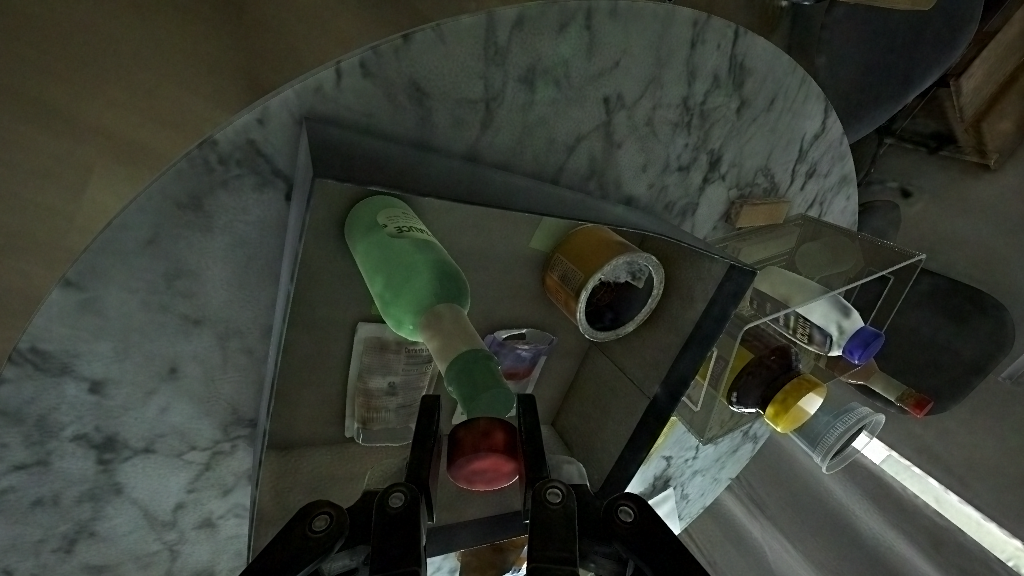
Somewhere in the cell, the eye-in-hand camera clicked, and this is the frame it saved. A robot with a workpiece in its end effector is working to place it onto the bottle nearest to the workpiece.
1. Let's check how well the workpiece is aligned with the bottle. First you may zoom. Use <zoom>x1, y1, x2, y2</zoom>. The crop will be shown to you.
<zoom>390, 340, 560, 510</zoom>
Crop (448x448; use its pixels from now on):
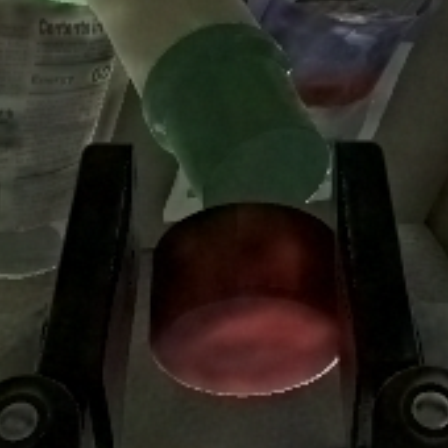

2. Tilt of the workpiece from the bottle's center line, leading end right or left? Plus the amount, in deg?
21 degrees right

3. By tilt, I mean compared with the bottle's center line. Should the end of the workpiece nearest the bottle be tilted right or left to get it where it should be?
left

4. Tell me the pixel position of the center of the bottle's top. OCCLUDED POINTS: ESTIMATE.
(268, 180)

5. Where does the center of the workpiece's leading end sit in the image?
(247, 258)

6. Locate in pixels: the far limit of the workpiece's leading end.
(274, 309)

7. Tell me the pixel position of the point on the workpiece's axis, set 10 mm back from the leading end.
(249, 324)

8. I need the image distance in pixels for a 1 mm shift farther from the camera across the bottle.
4.3

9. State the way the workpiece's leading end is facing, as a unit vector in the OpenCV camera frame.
[-0.07, -0.59, 0.80]

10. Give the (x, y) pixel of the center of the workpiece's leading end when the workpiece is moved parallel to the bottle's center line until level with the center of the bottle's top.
(218, 198)

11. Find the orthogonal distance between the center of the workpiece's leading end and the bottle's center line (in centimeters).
0.79
